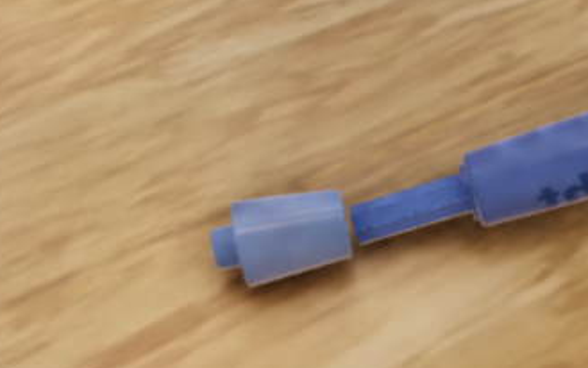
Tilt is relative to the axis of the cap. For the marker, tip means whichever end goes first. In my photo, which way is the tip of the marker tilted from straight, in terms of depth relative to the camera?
Away from the camera

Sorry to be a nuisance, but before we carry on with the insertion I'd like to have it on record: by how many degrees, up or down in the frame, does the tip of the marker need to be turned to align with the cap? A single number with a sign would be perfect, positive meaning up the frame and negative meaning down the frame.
+5°

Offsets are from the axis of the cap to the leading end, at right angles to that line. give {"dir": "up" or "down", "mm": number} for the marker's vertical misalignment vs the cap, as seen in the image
{"dir": "down", "mm": 1.1}
